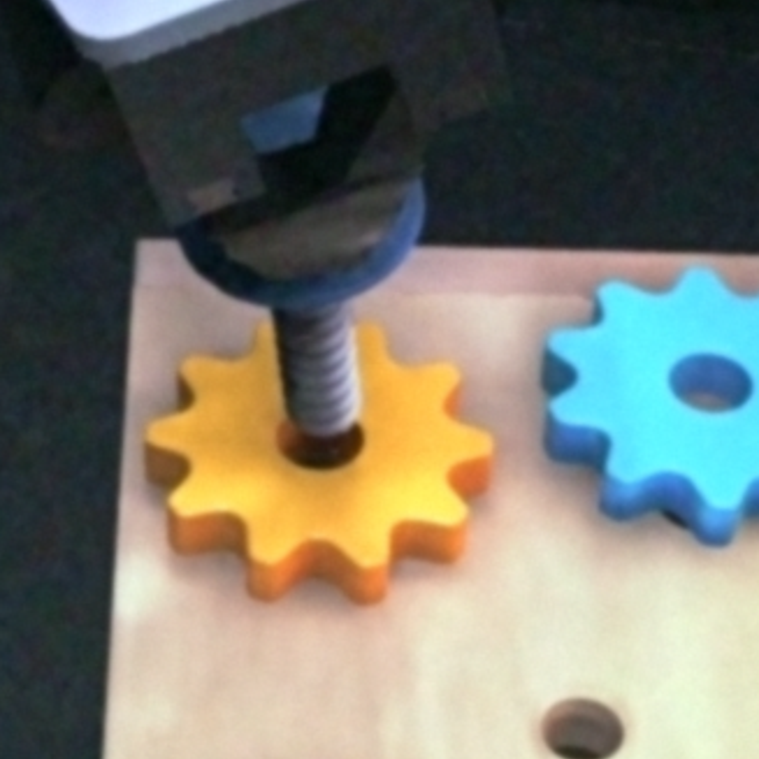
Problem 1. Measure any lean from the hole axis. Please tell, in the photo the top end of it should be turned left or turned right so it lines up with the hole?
right
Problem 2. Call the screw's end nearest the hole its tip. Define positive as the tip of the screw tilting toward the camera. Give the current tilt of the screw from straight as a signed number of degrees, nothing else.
-9
